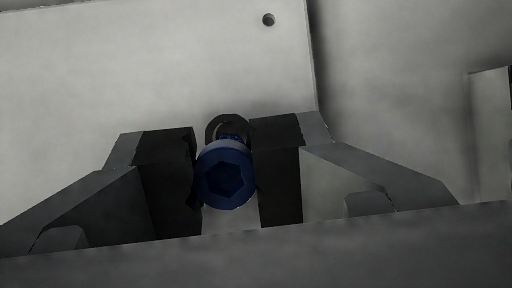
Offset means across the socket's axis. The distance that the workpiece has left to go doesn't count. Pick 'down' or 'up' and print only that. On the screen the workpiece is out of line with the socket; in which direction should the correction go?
up
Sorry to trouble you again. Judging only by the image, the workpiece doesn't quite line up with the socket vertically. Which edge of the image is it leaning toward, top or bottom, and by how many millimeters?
Bottom, 2.5 mm
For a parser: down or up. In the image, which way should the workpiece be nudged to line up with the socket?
up
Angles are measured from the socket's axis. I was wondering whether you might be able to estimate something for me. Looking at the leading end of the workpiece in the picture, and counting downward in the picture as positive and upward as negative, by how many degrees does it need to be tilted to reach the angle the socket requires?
+9°
